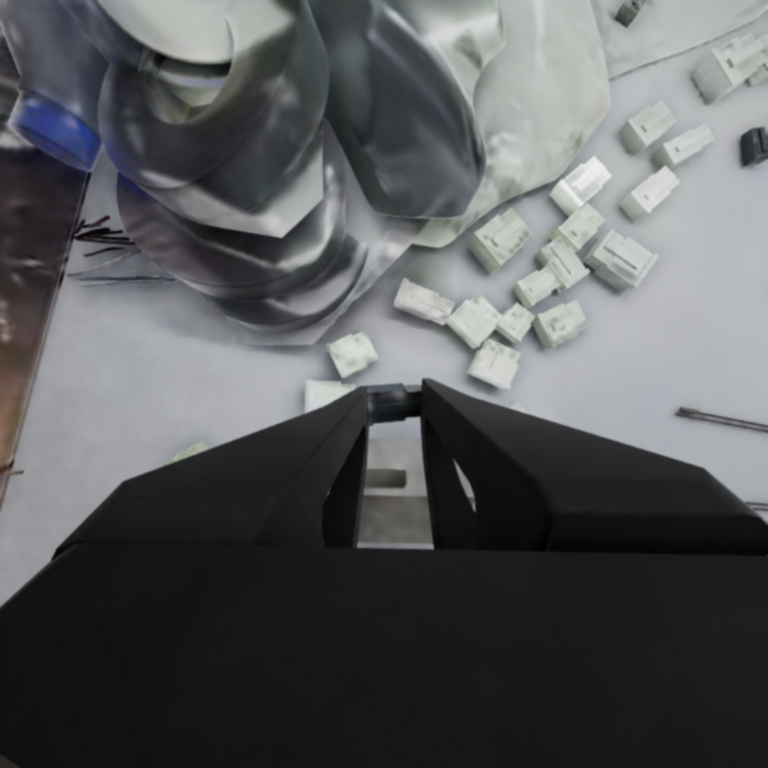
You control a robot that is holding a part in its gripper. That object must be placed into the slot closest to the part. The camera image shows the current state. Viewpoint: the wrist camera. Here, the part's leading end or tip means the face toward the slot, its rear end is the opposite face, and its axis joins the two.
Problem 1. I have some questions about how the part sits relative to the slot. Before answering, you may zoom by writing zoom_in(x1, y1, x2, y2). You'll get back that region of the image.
zoom_in(330, 350, 480, 500)
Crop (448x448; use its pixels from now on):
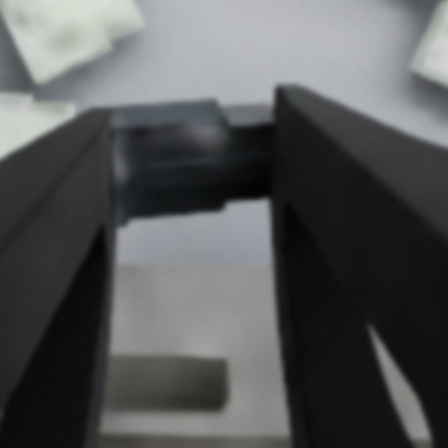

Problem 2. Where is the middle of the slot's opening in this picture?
x=143, y=382

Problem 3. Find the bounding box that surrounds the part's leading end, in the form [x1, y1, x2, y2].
[106, 185, 274, 227]

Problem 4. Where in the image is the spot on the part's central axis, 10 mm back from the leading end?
x=193, y=127

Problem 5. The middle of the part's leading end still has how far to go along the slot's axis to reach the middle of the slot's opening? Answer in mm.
28 mm

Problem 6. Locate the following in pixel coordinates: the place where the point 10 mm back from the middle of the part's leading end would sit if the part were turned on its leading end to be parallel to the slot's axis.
x=194, y=131

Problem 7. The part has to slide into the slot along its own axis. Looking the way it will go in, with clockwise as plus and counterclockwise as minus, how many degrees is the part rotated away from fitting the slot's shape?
-11°

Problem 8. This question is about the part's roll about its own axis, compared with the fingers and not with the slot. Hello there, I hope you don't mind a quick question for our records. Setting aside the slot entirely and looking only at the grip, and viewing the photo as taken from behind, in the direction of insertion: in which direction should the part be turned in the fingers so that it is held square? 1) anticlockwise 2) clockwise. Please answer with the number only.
2

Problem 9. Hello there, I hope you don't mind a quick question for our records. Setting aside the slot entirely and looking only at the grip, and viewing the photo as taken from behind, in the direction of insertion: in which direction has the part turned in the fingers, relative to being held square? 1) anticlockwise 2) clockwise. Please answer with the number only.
1

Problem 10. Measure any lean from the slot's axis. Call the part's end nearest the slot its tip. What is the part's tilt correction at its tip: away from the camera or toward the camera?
The tip needs 4° away from the camera.
